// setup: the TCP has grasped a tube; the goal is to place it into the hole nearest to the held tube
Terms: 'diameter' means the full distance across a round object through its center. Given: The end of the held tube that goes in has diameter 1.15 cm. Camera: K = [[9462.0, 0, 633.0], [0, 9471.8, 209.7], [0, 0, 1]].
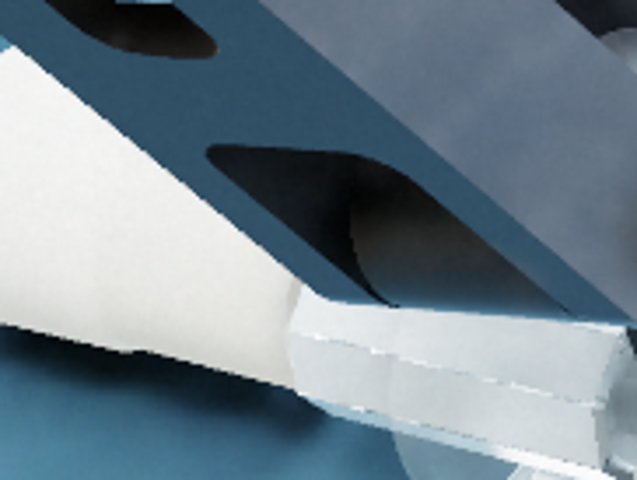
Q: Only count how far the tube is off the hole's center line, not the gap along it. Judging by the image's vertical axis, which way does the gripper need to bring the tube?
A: Up

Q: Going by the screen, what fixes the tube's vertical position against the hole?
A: Bring it higher

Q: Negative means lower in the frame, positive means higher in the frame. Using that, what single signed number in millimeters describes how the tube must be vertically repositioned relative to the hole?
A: +2.1 mm

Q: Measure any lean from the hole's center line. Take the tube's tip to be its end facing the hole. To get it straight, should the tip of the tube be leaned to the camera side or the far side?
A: Lean it 7.1° to the camera side.

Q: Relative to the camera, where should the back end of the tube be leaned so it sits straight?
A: Away from the camera

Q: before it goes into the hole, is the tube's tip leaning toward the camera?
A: no

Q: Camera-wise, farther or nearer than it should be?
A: Nearer

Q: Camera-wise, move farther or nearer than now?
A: Farther

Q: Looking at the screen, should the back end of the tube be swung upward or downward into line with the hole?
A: downward

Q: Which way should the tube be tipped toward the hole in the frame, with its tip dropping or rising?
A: rising
